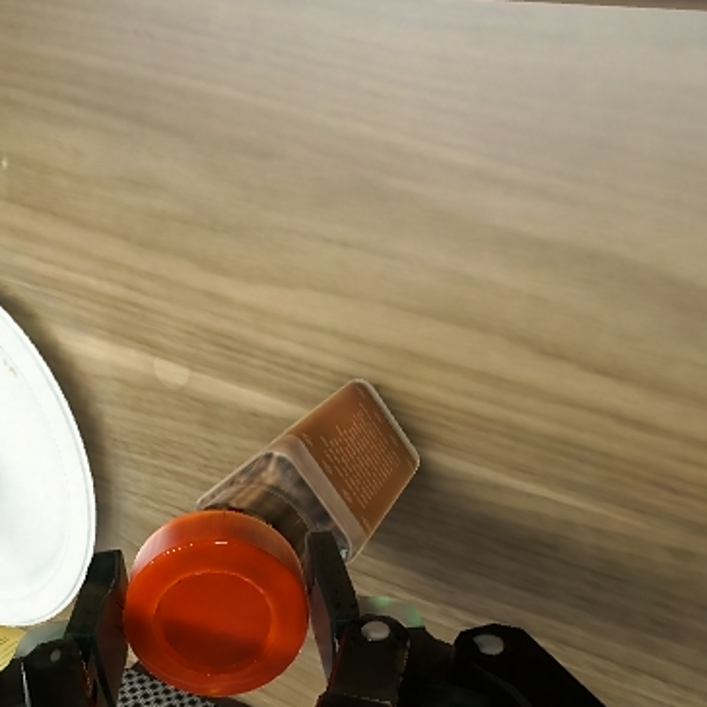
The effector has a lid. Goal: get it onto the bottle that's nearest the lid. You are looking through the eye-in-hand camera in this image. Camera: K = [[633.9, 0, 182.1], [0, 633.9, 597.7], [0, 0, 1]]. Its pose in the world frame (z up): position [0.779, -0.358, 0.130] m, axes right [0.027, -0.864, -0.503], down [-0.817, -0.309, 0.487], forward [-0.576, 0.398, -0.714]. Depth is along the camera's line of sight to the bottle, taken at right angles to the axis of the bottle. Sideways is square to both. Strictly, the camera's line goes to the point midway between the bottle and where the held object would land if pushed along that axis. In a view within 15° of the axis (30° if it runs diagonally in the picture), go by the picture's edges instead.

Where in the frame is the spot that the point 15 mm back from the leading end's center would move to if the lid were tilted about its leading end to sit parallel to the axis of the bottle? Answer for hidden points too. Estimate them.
[186, 621]

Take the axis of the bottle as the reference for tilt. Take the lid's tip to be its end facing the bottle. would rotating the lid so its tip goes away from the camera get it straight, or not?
no

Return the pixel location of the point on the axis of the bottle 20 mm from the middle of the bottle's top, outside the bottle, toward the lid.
[204, 597]

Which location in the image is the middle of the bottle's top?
[238, 563]

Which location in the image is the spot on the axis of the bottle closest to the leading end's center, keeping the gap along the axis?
[201, 600]

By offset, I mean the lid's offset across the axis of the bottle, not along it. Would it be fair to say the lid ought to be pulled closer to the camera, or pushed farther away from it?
pushed

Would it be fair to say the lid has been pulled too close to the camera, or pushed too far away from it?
pulled

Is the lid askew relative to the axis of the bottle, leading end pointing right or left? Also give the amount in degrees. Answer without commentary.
left, 19°

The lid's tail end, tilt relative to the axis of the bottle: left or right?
right

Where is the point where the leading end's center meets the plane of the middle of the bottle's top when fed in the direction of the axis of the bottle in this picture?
[252, 553]

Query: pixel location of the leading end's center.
[216, 591]

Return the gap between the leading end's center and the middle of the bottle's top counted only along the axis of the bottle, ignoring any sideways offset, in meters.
0.0216 m

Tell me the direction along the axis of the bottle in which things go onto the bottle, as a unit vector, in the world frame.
[0.00, 0.00, -1.00]

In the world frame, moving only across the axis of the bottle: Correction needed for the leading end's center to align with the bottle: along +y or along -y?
+y

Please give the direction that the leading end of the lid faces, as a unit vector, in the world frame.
[-0.09, 0.44, -0.89]

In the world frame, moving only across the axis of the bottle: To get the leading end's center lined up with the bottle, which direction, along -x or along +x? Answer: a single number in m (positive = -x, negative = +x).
0.0043
